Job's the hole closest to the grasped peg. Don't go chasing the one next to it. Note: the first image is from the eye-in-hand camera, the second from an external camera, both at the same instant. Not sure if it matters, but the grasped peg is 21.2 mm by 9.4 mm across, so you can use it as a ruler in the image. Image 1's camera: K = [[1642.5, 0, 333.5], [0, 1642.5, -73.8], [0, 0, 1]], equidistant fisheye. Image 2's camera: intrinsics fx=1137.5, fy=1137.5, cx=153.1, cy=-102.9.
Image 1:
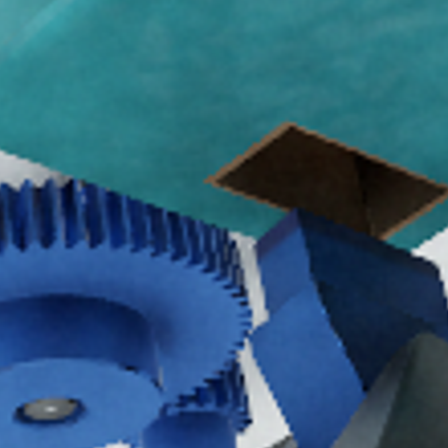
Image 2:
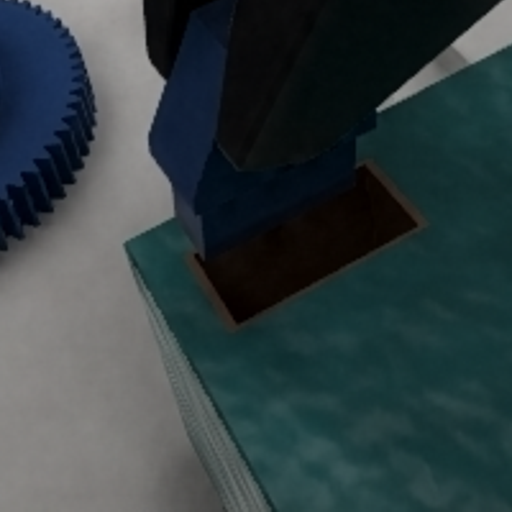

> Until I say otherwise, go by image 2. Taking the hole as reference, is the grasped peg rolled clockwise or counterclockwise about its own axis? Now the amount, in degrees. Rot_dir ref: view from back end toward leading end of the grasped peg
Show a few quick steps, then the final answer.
Across its leading end, its midline runs from (189, 240) to (337, 166)
Matched to the hole, that would run from (187, 236) to (340, 169)
So it's rolled about 3° counterclockwise
So: Counterclockwise, 3°
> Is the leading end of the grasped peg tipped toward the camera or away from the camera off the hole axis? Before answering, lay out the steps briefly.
If it were straight, the grasped peg would be seen about 40° from end-on
It's seen about 39° from end-on
Its back end leans 40 - 39 = 1° toward the camera, so its leading end points away from the camera
So: Away
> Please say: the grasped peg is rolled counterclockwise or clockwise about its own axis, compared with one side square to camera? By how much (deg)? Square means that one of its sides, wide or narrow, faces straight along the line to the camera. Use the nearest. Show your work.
Across its leading end, its midline runs from (189, 240) to (337, 166)
Square to the camera, that would run from (178, 203) to (353, 201)
So it's rolled about 31° counterclockwise
So: Counterclockwise, 31°
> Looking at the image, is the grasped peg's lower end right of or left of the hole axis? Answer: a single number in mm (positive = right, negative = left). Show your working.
Leading end at (265, 202), hole at (304, 240)
Gap along the axis ≈ 5.5 mm
Pushed straight in, it lands at (273, 235)
Its miss has a component of 30.0 px left
Scale that way ≈ 9.26 px/mm
Offset = 30.0 / 9.26 = 3.2 mm
So: -3.2
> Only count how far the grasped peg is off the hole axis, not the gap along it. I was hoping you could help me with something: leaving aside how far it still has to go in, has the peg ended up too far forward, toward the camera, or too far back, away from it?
back
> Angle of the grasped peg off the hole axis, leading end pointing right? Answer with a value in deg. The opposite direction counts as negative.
-7
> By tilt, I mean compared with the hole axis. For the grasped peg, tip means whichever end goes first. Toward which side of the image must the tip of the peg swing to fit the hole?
Right
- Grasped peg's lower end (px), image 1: (347, 254)
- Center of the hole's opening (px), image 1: (335, 186)
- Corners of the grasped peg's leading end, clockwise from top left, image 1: (252, 244), (296, 206), (438, 263), (394, 297)
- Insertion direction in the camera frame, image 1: [-0.20, -0.74, 0.64]
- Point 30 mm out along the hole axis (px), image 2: (264, 34)
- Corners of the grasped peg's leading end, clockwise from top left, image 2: (174, 218), (320, 147), (355, 186), (205, 263)
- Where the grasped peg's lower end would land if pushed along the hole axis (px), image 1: (336, 205)
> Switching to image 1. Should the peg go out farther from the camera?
No
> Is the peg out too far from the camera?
Yes
